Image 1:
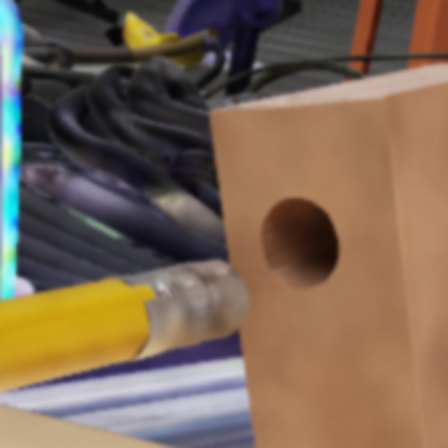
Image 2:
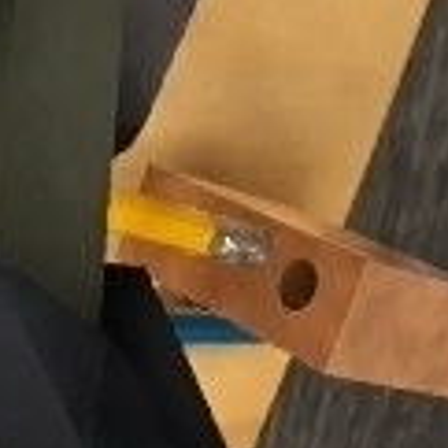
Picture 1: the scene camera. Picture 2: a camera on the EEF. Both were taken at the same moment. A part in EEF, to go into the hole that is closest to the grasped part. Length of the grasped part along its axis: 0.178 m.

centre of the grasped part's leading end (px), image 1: (216, 298)
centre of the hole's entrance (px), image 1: (299, 243)
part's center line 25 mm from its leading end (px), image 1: (44, 336)
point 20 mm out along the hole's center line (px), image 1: (181, 283)
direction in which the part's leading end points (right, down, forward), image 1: [0.54, -0.22, 0.82]
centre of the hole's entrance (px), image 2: (298, 284)
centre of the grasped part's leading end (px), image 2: (254, 248)
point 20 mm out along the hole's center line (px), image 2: (219, 264)
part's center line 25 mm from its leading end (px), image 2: (156, 221)
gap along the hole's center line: 10 mm
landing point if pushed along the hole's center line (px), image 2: (292, 258)
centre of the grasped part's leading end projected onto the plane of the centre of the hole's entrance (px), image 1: (272, 278)
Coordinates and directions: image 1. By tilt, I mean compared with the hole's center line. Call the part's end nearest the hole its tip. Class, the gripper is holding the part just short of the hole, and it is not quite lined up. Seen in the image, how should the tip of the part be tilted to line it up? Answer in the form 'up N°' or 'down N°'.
up 4°
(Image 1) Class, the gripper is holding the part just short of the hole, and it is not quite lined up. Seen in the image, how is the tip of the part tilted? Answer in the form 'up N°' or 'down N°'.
down 4°
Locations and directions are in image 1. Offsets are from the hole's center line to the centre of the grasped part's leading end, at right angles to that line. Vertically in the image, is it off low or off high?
Low
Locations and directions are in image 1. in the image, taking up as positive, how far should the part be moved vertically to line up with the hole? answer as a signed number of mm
+3 mm
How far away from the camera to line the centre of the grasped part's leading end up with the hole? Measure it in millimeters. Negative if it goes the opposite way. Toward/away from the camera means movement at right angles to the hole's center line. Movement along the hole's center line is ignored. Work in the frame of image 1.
-5
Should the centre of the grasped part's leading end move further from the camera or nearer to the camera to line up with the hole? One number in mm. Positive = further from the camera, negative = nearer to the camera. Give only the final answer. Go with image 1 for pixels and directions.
-5
